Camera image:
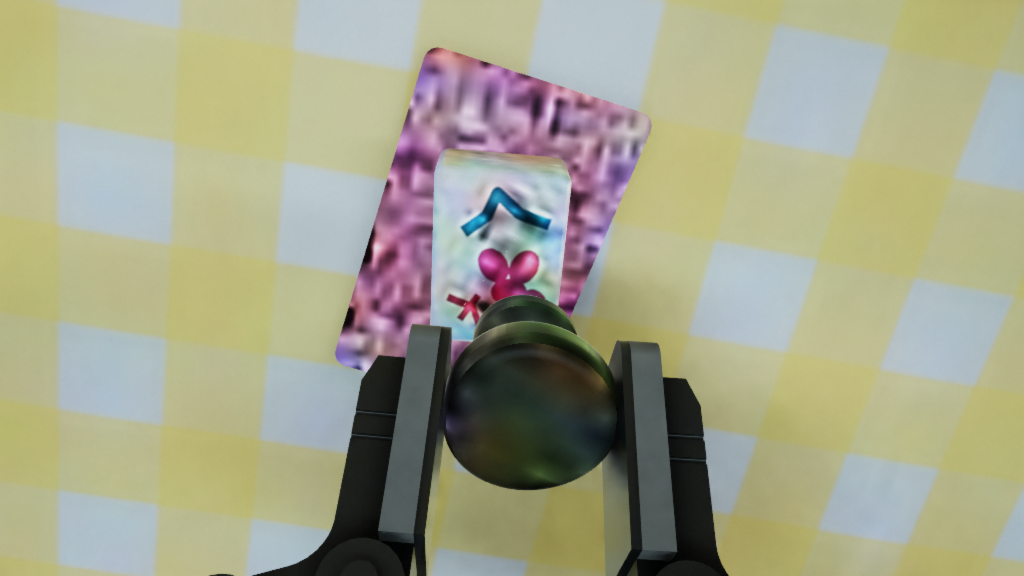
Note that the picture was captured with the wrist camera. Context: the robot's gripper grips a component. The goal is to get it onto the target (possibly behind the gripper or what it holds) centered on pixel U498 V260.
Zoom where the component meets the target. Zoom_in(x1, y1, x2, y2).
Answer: zoom_in(300, 20, 710, 430)
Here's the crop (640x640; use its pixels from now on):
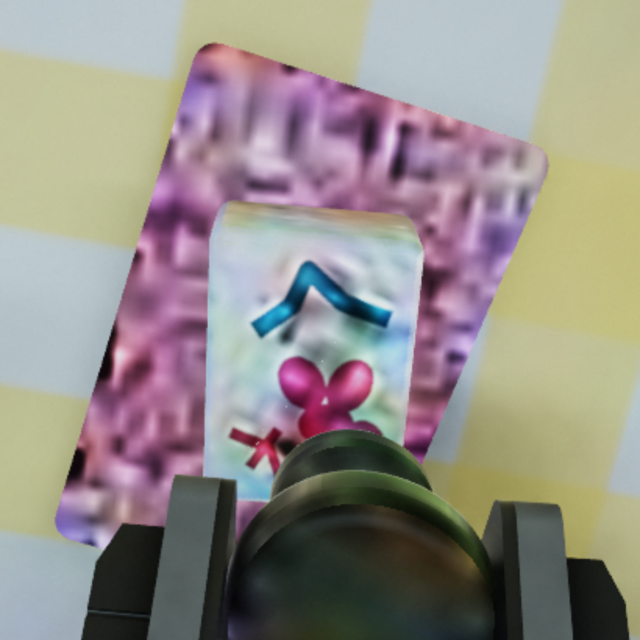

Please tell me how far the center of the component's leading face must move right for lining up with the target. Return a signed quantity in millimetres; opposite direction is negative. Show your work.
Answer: Leading end at (352, 501), target at (309, 375)
Gap along the axis ≈ 31.5 mm
Pushed straight on, it lands at (346, 414)
Its miss has a component of 35.6 px right
Scale that way ≈ 6.77 px/mm
Offset = 35.6 / 6.77 = 5.3 mm
=> -5.3

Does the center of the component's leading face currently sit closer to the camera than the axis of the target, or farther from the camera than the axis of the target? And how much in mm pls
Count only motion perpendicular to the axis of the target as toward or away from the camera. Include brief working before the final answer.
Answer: Leading end at (352, 501), target at (309, 375)
Gap along the axis ≈ 31.5 mm
Pushed straight on, it lands at (346, 414)
Its miss has a component of 40.7 px farther from the camera
Scale that way ≈ 6.38 px/mm
Offset = 40.7 / 6.38 = 6.4 mm
=> farther, 6.4 mm

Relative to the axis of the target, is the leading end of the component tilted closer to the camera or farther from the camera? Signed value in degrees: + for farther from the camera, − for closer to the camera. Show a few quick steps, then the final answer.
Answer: If it were straight, the component would be seen about 24° from end-on
It's seen about 27° from end-on
Its back end leans 27 - 24 = 3° farther from the camera, so its leading end points closer to the camera
=> -3

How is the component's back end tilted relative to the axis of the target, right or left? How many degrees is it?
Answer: left, 1°

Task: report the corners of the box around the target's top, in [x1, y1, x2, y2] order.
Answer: [201, 226, 424, 512]

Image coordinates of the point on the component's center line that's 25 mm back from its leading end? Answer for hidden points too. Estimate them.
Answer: (355, 607)

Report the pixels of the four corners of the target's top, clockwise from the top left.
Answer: (210, 226), (424, 239), (399, 512), (201, 501)

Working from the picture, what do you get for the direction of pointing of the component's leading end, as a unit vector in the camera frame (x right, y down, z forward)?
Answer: [0.00, -0.40, 0.92]

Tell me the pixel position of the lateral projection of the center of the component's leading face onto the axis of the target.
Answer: (308, 456)

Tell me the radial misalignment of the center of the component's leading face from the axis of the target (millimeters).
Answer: 8.3 mm
